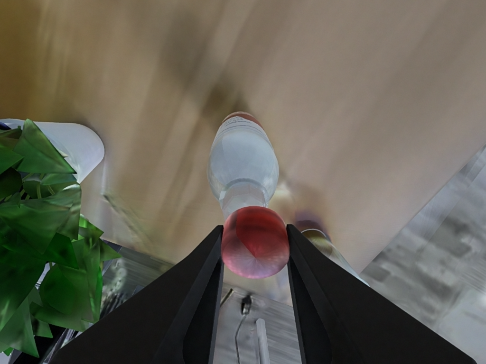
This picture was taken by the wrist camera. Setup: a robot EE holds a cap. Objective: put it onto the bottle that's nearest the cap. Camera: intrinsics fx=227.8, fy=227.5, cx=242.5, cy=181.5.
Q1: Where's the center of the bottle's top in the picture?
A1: (244, 213)
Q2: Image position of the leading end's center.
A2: (254, 231)
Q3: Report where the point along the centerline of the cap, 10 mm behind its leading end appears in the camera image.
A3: (255, 245)
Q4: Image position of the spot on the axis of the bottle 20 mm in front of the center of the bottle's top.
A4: (246, 235)
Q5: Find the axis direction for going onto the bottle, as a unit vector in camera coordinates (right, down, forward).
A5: [-0.03, -0.41, 0.91]
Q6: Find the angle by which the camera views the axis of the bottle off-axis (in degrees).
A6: 32.4
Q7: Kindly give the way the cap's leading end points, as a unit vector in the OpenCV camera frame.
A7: [0.03, -0.51, 0.86]
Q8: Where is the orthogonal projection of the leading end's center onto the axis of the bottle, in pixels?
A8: (246, 231)
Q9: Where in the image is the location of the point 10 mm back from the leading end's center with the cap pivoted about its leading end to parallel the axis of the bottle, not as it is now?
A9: (256, 244)
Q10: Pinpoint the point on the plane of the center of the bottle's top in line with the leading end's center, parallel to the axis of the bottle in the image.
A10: (252, 213)
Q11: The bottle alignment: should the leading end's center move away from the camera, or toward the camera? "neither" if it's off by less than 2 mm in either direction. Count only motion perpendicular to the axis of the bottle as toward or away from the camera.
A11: neither
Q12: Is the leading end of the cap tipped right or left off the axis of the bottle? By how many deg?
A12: 3.5 deg right
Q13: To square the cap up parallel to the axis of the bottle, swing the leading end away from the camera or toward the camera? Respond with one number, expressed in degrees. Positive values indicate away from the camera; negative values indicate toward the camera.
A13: 6.0
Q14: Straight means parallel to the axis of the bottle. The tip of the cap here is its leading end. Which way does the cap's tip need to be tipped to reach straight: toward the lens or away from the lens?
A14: Away from the lens, by 6.0°.
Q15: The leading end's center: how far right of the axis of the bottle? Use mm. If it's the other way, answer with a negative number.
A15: 5
